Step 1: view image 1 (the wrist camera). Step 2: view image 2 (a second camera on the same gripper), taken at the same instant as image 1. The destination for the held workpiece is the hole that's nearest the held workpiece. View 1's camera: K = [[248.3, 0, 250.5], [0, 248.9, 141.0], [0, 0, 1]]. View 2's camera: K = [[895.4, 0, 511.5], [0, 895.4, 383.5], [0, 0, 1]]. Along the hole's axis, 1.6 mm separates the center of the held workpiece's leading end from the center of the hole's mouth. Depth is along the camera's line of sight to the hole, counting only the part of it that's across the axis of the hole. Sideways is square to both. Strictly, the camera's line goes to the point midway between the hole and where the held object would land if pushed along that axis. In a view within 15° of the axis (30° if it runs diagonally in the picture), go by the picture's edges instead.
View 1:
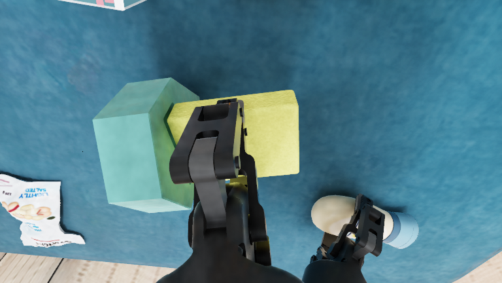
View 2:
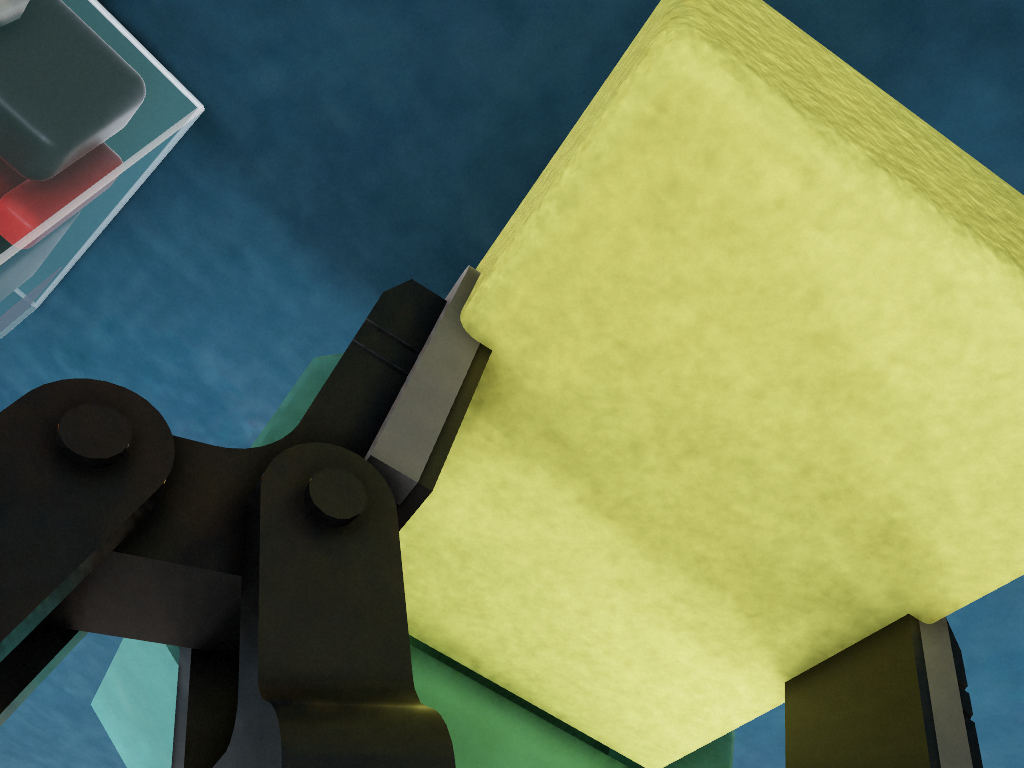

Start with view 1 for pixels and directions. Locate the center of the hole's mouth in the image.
(181, 145)

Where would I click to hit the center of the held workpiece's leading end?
(182, 145)

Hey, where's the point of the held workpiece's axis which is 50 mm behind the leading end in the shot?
(240, 139)

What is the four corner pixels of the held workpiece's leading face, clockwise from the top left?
(173, 103), (195, 164), (190, 184), (165, 120)

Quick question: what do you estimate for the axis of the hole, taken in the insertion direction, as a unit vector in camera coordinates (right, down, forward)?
[-0.99, 0.10, 0.09]

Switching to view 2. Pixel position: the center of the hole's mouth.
(500, 610)

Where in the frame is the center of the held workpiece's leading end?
(496, 612)

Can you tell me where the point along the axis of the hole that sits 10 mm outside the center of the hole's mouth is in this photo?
(529, 584)

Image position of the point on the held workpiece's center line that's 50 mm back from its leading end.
(675, 451)

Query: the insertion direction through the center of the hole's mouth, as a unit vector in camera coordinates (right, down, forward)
[-0.48, 0.59, 0.65]

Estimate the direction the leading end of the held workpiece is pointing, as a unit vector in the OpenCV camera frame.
[-0.49, 0.59, 0.64]

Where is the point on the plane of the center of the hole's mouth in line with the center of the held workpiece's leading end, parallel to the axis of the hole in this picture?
(491, 616)

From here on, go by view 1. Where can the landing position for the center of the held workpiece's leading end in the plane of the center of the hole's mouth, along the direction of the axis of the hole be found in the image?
(180, 145)

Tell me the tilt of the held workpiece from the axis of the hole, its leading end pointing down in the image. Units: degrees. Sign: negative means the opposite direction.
0.0

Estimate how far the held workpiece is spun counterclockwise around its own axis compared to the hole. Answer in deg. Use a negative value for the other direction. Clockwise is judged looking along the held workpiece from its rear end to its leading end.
0.2

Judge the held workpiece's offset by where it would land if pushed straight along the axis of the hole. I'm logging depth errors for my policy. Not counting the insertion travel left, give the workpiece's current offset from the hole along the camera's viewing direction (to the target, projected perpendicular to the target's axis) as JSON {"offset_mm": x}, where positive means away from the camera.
{"offset_mm": -2}

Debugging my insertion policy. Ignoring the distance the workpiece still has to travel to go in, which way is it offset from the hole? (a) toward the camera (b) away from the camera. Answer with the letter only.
a

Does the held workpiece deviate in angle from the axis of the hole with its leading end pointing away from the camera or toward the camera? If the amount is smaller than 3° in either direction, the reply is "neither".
neither

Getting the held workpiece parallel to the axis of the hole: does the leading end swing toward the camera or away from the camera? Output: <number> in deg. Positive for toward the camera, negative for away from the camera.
-0.7
